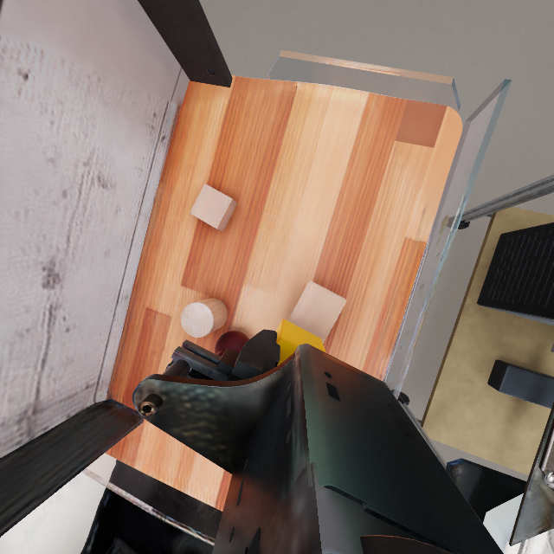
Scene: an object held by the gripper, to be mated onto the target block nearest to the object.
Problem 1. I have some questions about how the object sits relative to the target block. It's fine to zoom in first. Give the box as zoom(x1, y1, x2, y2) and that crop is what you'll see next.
zoom(210, 220, 430, 440)
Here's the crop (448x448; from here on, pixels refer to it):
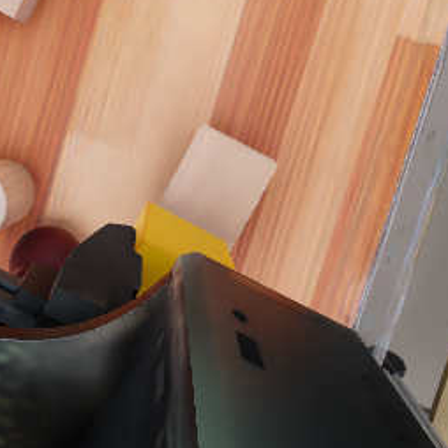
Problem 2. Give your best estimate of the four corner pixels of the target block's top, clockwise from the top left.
(200, 124), (279, 165), (192, 320), (119, 277)
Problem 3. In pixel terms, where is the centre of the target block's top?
(196, 222)
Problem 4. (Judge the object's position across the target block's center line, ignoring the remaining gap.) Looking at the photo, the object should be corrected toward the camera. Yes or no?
Yes
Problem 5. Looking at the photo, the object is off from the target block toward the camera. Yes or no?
No
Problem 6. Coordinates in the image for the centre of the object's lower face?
(165, 260)
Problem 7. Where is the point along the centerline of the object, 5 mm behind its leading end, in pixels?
(165, 267)
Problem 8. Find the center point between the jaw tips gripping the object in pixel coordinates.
(162, 287)
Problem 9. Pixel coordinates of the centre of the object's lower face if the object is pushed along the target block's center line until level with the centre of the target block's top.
(170, 246)
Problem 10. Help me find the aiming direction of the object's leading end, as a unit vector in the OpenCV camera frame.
[0.06, -0.14, 0.99]
